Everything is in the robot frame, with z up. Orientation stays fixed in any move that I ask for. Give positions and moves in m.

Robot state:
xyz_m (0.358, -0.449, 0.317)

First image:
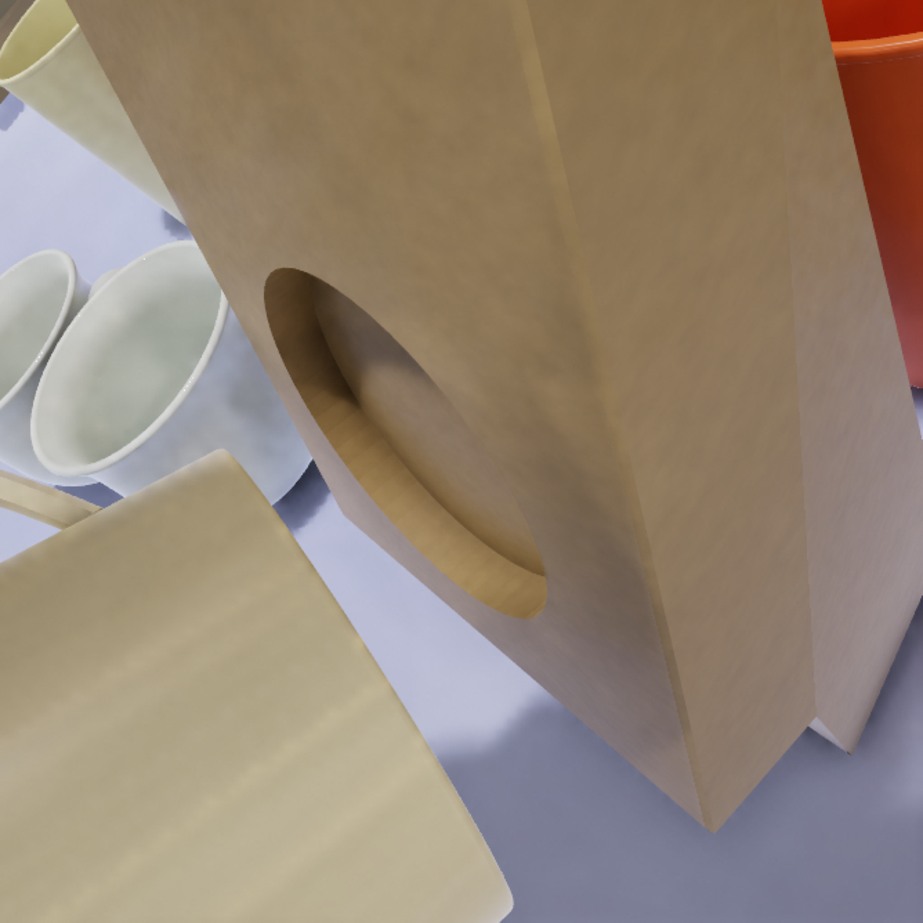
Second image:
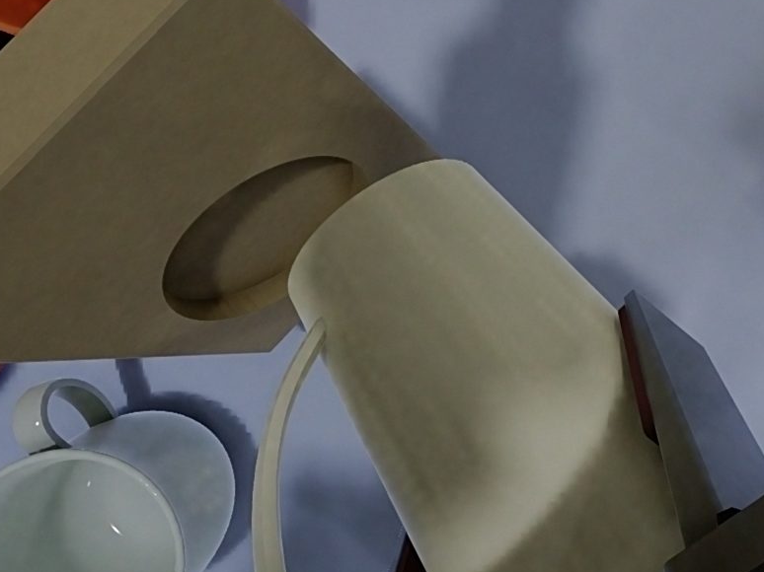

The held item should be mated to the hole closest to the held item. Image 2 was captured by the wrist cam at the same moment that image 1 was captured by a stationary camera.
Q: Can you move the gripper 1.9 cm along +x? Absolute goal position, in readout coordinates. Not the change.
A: (0.377, -0.449, 0.317)
